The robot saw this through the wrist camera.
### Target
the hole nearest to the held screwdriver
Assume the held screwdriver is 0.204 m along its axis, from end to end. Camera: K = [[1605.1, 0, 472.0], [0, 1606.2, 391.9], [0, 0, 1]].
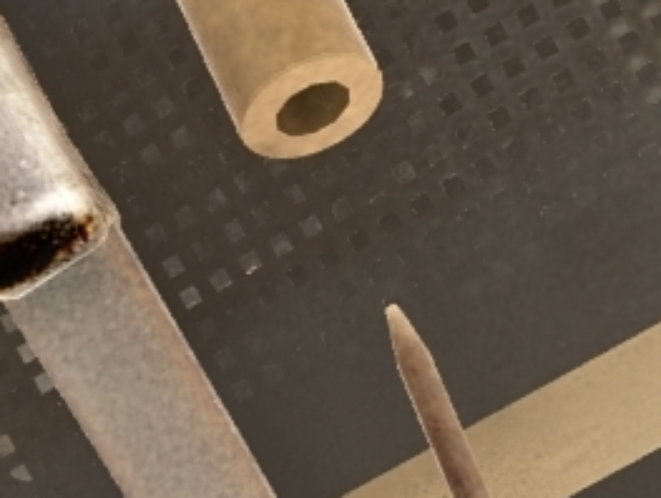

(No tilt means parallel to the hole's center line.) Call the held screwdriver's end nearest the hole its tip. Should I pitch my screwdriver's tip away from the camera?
No.
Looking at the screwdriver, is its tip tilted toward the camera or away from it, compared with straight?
away
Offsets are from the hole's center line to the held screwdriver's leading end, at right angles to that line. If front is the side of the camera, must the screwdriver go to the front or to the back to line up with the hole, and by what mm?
To the front, 8 mm.
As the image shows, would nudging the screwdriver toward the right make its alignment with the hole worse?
No
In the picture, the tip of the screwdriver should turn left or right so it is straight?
left
